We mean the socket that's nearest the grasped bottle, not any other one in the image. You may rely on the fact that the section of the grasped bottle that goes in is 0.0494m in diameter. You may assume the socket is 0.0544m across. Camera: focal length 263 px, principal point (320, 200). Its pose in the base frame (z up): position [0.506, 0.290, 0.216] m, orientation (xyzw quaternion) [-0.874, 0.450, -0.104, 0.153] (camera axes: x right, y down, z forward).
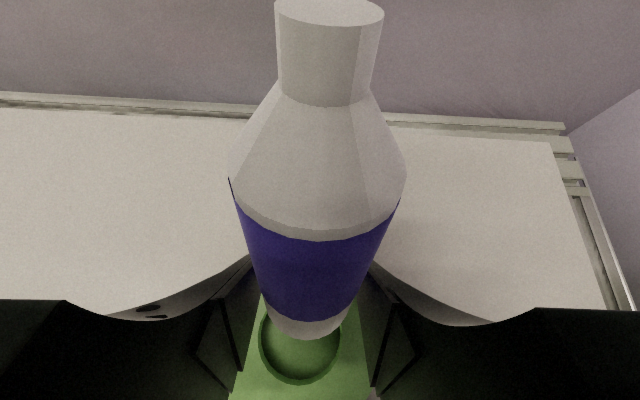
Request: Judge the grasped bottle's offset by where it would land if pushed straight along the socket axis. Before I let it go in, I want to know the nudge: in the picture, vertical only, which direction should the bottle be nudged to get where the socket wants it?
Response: Down

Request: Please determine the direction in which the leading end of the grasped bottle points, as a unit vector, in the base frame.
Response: [-0.27, -0.17, -0.95]

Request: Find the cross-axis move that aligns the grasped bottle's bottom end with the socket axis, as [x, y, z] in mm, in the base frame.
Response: [-22.8, -10.7, 0.0]

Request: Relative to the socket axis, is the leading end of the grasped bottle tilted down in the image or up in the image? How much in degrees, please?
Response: 18.7 degrees down

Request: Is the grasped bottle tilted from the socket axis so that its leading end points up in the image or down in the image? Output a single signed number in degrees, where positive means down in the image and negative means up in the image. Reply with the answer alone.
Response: 18.7

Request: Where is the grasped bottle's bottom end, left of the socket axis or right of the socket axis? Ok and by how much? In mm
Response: 4.3 mm right

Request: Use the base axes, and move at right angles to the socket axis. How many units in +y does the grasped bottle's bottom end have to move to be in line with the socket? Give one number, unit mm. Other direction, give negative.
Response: -10.7

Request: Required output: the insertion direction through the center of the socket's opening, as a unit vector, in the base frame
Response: [0.00, 0.00, -1.00]

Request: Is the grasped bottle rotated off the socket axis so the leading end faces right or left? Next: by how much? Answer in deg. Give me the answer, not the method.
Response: 1.2 degrees left

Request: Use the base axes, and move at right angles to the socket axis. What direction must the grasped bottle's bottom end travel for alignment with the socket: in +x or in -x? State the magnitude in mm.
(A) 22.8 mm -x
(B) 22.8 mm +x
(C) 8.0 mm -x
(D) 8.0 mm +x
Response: A

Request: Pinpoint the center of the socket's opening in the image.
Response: (300, 335)

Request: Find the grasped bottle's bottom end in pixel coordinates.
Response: (307, 293)

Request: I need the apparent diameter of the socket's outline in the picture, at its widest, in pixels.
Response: 95

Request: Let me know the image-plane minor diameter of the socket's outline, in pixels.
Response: 85

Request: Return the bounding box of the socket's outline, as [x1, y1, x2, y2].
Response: [257, 290, 342, 385]

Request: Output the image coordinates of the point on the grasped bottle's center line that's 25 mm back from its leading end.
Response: (309, 275)

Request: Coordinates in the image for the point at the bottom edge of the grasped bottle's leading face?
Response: (307, 340)

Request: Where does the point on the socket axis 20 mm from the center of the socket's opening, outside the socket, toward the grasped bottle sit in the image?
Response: (299, 339)

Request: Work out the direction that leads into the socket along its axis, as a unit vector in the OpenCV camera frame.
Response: [-0.04, 0.36, 0.93]

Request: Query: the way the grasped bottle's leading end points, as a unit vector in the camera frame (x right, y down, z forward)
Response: [-0.06, 0.64, 0.77]

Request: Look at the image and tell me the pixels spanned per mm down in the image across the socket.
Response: 1.7

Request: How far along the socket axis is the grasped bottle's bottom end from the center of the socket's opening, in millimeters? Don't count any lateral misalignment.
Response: Unclear from nearly end-on: roughly 9 to 30 mm. A look from the side would help.

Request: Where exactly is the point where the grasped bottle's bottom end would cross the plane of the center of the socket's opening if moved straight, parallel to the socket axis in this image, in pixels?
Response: (307, 294)
